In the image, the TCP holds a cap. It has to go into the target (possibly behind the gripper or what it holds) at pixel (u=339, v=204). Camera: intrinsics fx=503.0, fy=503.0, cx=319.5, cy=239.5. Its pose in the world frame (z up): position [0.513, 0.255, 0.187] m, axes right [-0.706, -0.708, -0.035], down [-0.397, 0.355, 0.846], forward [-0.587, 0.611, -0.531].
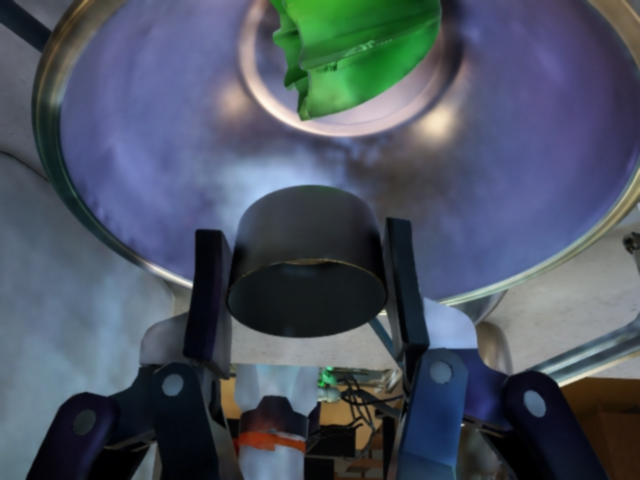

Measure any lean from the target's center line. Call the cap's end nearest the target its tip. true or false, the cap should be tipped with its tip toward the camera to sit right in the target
true
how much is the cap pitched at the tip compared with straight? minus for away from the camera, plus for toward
-5°
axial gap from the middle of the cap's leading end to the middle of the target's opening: 21.8 mm
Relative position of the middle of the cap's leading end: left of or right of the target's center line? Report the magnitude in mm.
left, 10.0 mm
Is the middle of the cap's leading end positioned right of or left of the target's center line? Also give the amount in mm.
left, 10.0 mm
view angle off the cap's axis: 52 degrees
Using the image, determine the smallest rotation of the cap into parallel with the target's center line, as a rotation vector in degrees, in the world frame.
[-6, 0, 0]
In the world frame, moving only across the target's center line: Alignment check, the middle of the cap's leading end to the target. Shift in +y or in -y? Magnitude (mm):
+y, 5.2 mm
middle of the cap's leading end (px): (308, 228)
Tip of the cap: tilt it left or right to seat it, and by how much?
Right by 4°
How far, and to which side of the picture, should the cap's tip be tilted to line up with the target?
4° to the right
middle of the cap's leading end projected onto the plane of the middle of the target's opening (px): (311, 171)
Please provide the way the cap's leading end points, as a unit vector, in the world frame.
[0.00, 0.11, -0.99]
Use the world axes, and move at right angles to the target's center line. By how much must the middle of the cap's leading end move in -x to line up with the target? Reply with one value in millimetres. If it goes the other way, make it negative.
19.1
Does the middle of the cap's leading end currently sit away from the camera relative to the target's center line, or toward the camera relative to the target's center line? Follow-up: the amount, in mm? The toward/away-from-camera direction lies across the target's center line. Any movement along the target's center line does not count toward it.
toward, 17.1 mm
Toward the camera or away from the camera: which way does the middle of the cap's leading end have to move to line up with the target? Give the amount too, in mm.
away, 17.1 mm
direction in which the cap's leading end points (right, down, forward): [-0.04, -0.80, 0.60]
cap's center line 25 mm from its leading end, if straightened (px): (303, 304)
